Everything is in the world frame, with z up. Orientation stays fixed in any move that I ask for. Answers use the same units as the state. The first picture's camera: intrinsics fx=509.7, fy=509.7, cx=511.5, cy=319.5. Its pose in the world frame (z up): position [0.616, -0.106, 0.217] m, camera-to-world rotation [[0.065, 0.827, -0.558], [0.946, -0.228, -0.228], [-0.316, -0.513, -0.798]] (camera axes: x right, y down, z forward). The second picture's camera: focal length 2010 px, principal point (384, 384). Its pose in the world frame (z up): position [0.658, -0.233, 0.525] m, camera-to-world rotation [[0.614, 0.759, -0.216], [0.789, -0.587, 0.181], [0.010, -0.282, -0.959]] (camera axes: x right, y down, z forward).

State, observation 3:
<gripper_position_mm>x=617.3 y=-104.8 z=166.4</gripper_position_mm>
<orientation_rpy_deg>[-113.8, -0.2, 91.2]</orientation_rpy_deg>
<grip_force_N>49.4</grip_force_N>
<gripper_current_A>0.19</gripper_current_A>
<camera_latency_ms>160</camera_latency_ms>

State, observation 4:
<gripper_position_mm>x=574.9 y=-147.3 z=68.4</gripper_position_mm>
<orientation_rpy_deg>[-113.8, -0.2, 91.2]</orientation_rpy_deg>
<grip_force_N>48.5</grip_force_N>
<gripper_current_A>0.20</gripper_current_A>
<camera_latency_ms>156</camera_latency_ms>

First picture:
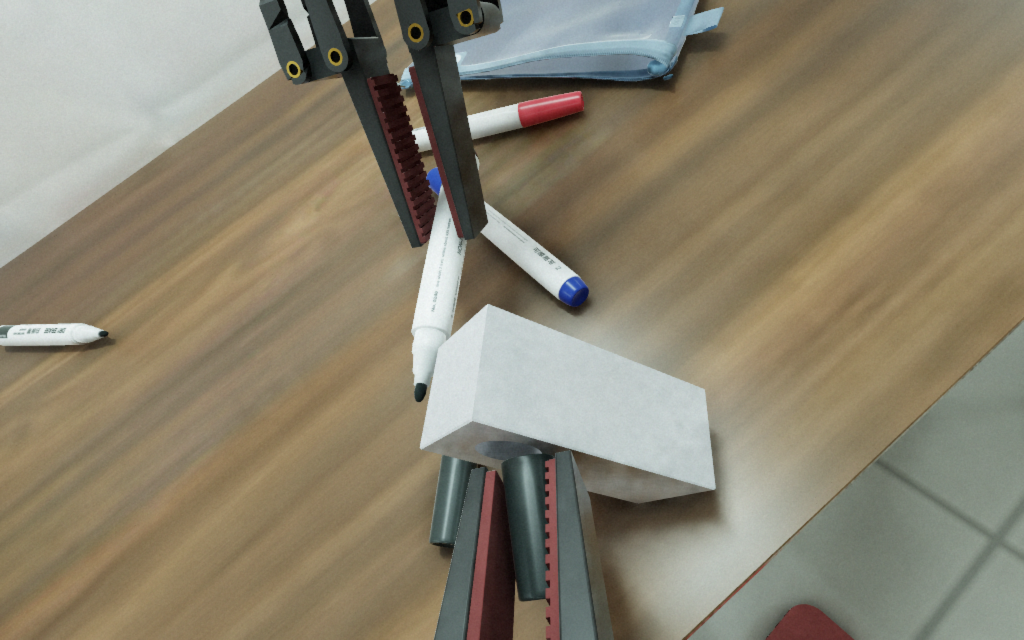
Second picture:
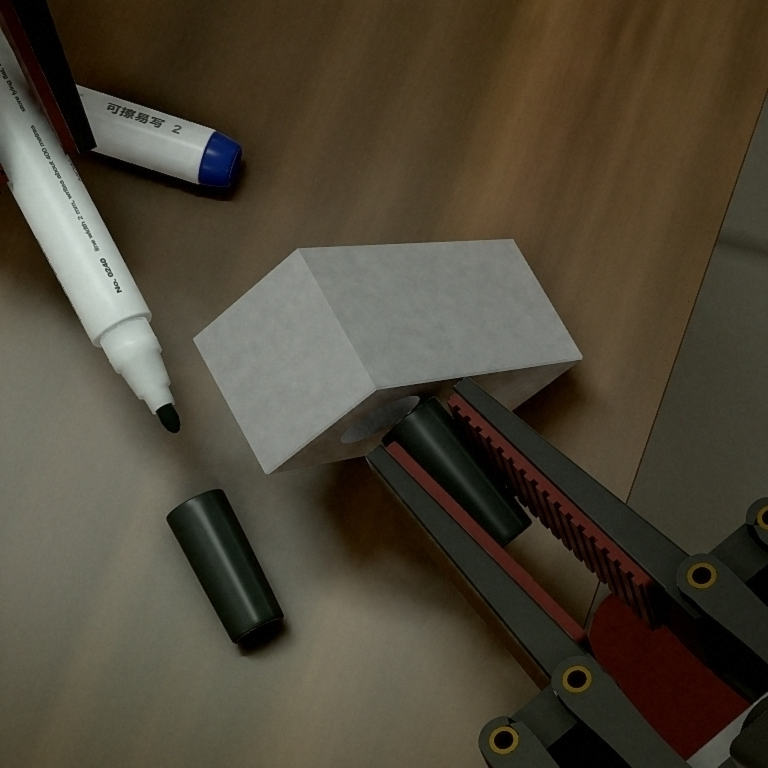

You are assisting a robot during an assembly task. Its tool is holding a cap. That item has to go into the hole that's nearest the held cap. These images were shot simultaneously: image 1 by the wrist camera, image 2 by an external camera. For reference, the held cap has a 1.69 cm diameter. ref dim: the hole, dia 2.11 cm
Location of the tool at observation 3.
x=617.3 y=-104.8 z=166.4

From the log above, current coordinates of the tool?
x=574.9 y=-147.3 z=68.4
